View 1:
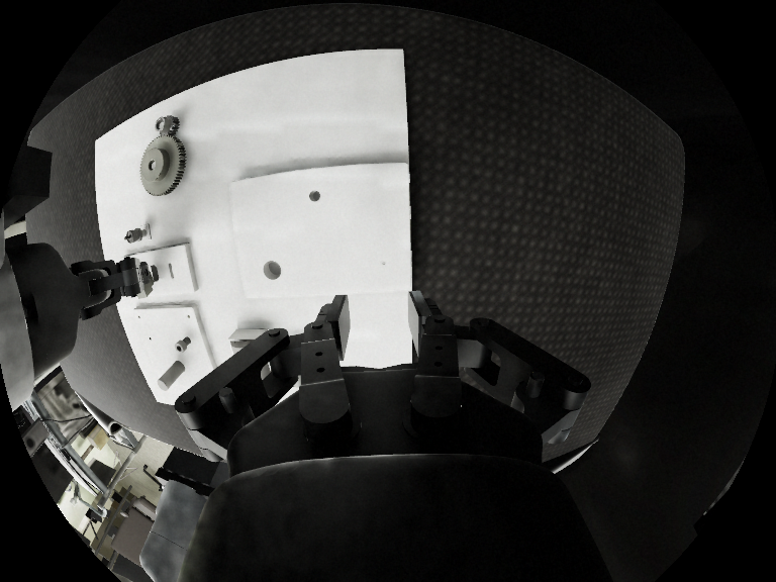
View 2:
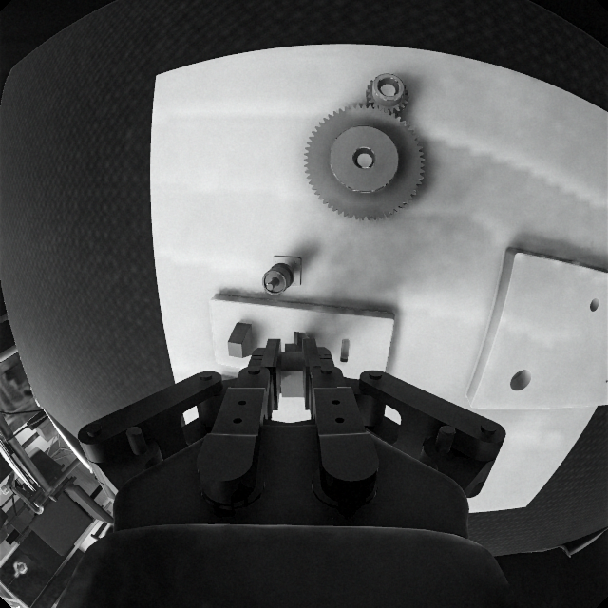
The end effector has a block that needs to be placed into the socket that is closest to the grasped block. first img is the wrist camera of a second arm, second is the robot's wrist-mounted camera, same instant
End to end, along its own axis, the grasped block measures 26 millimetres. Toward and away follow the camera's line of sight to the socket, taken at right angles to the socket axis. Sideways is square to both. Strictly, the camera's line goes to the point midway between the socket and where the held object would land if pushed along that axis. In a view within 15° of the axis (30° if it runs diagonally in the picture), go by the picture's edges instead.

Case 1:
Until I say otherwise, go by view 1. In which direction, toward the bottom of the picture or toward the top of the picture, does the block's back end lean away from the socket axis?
Down
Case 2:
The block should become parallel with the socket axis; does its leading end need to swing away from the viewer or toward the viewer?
Toward
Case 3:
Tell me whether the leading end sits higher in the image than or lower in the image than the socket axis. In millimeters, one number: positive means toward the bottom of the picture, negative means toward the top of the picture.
2
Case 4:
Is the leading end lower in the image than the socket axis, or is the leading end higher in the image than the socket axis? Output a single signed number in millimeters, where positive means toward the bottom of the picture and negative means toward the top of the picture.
2
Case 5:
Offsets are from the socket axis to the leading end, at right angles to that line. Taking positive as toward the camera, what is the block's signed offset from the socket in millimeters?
-5 mm
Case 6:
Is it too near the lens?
No
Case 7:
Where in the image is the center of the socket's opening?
[154, 273]
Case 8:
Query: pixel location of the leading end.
[149, 277]
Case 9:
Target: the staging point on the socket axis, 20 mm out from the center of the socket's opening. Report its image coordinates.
[143, 278]
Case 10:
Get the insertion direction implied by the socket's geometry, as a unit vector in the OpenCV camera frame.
[-0.05, -0.34, 0.94]
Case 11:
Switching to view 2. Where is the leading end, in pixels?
[292, 354]
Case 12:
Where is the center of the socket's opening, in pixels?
[301, 345]
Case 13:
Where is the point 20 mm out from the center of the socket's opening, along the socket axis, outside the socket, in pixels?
[293, 362]
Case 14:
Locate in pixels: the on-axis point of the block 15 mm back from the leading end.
[292, 370]
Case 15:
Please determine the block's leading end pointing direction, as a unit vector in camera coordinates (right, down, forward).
[-0.03, -0.50, 0.86]
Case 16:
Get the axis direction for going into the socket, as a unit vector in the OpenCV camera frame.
[0.21, -0.35, 0.92]
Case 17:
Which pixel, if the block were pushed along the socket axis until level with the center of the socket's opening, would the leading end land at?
[294, 349]
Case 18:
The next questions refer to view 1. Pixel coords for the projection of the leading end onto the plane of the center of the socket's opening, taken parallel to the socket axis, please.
[153, 276]
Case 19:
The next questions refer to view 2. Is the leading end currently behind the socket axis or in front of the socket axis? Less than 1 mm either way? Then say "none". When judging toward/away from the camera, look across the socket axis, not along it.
Behind
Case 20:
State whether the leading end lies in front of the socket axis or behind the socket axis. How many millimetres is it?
4 mm behind
